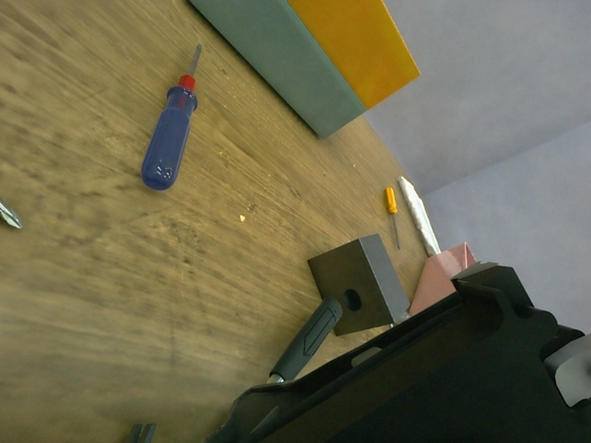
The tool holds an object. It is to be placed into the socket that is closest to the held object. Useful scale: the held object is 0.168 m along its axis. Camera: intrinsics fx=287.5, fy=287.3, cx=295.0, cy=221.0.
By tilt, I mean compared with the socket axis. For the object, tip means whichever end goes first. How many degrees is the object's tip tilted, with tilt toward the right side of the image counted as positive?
-4°
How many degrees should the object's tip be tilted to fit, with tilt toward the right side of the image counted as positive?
4°
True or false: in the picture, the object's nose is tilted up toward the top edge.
True
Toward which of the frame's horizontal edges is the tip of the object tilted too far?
Toward the top edge
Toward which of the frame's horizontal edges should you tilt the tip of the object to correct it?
Toward the bottom edge
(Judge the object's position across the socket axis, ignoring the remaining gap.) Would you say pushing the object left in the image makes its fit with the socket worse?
Yes
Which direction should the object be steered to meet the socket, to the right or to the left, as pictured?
It should be steered to the right.
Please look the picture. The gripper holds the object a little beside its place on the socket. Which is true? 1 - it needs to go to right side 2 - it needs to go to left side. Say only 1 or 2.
1
